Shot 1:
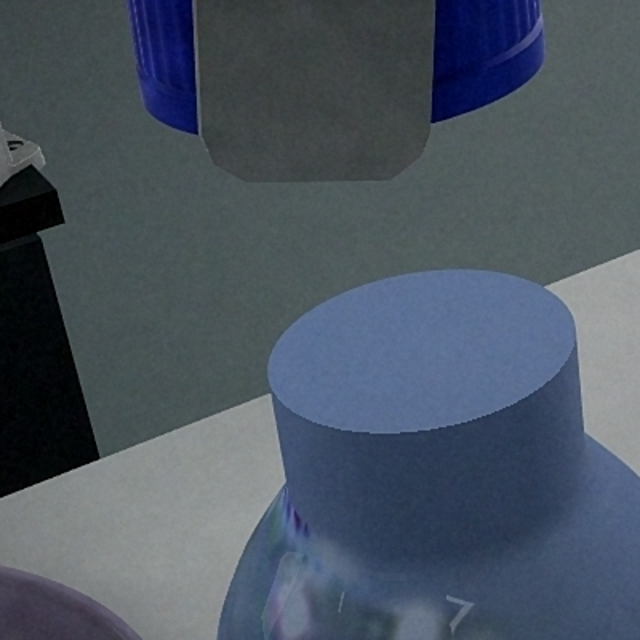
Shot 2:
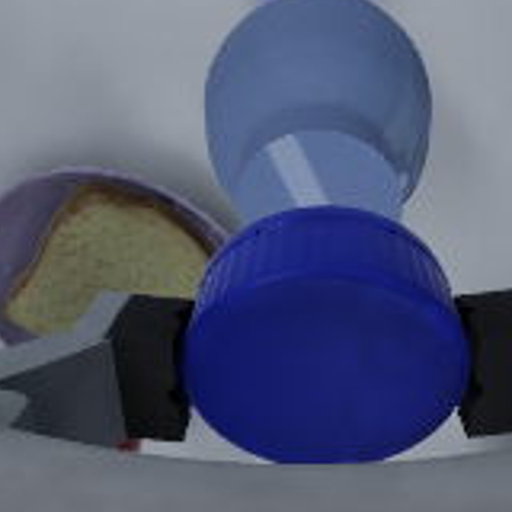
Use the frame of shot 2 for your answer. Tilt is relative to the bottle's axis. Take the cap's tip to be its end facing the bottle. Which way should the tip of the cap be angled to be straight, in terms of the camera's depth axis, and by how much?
Toward the camera, 2°
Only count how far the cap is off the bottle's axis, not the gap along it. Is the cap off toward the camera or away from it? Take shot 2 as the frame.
away
